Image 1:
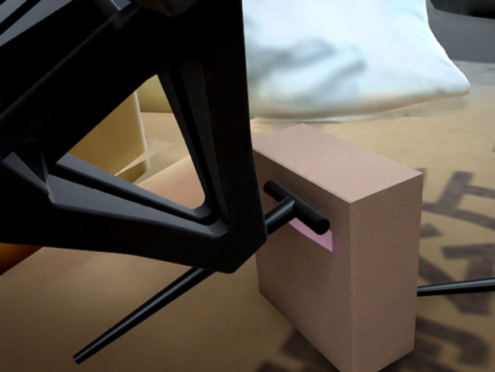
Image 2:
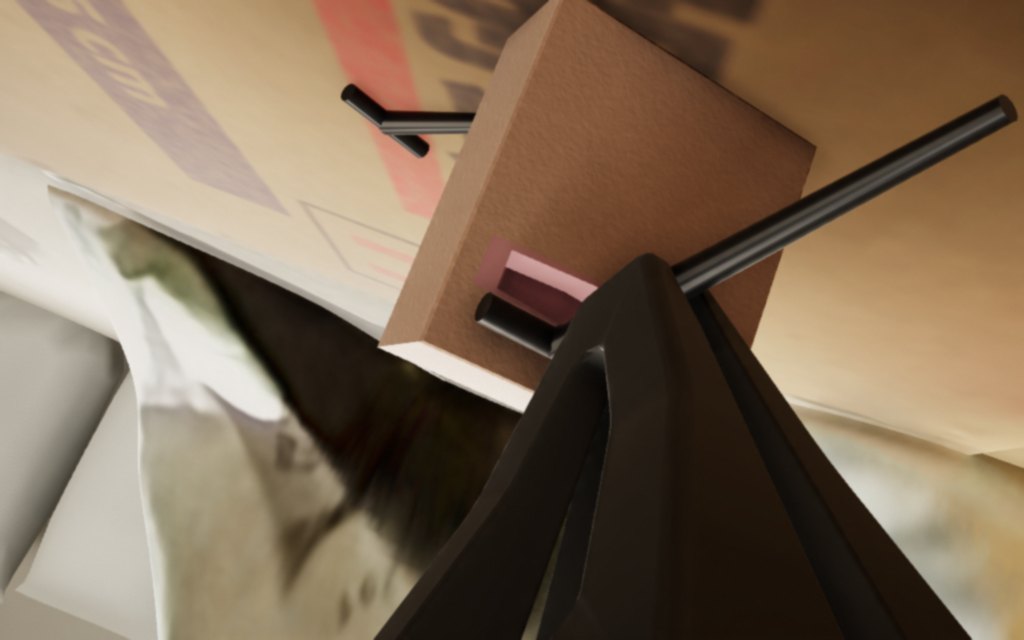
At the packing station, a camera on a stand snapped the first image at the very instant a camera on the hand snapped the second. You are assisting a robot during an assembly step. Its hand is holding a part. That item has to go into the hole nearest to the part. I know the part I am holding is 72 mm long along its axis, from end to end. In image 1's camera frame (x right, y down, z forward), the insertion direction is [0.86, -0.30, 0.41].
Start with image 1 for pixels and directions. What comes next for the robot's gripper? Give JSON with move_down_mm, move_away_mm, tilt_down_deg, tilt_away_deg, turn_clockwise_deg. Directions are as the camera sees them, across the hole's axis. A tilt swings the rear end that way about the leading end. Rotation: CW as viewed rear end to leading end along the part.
{"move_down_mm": 5.2, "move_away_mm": 7.9, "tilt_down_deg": -14, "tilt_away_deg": -14, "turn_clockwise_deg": 0}
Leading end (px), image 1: x=300, y=200
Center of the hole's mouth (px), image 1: x=300, y=220
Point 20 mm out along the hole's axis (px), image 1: x=241, y=243
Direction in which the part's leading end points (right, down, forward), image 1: [0.81, -0.55, 0.20]
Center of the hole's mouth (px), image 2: x=585, y=309
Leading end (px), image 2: x=551, y=350
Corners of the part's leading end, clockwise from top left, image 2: x=478, y=300, x=624, y=374, x=620, y=398, x=471, y=324
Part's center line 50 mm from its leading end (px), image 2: x=810, y=213
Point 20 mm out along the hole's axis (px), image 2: x=652, y=299
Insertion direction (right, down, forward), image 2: [-0.39, 0.06, 0.92]
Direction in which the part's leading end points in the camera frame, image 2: [-0.53, 0.33, 0.78]
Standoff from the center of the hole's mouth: 1.7 mm
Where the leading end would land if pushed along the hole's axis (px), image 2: x=547, y=351
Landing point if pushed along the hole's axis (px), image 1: x=305, y=198
